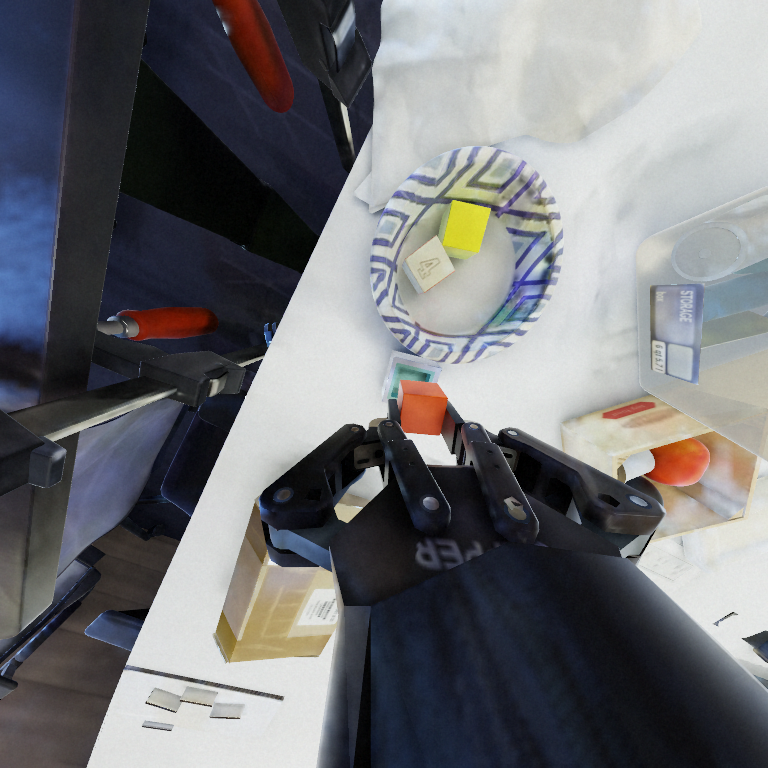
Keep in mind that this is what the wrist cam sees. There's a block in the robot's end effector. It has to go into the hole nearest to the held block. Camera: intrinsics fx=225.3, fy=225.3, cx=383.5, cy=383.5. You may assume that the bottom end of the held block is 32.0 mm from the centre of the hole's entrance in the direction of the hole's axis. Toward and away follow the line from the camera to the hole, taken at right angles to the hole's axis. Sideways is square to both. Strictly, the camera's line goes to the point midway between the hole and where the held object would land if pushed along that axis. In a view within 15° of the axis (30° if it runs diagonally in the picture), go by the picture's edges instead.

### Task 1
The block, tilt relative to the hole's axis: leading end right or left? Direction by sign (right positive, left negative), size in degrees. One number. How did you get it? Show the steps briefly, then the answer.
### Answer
Leading end at (416, 398)
20 mm back along its center line: (420, 408)
If it were straight, that would be at (420, 408)
The difference has a component of 0.1 px left
At about 1.4 px/mm, that's 0.1 / 1.4 = 0.1 mm
Its back end leans asin(0.1 / 20) = 0° that way
Final answer: 0

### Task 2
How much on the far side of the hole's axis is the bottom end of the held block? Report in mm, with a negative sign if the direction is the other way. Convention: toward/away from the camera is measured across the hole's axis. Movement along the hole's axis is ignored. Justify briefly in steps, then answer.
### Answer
Leading end at (416, 398), hole at (410, 385)
Gap along the axis ≈ 32.0 mm
Pushed straight in, it lands at (411, 385)
Its miss has a component of 0.1 px closer to the camera
Scale that way ≈ 1.0 px/mm
Offset = 0.1 / 1.0 = 0.1 mm
Final answer: -0.1

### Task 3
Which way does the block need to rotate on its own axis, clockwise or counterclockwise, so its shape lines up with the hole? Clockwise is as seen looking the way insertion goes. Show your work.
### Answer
Across its leading end, its midline runs from (397, 396) to (434, 399)
Matched to the hole, that would run from (398, 394) to (433, 402)
So it's rolled about 8° counterclockwise
Final answer: clockwise
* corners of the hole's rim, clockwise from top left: (399, 366), (431, 374), (421, 403), (390, 396)
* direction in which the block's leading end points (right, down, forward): [-0.01, -0.32, 0.95]
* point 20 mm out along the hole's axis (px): (413, 393)
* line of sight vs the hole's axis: 20 deg
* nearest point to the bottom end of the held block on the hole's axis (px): (415, 398)
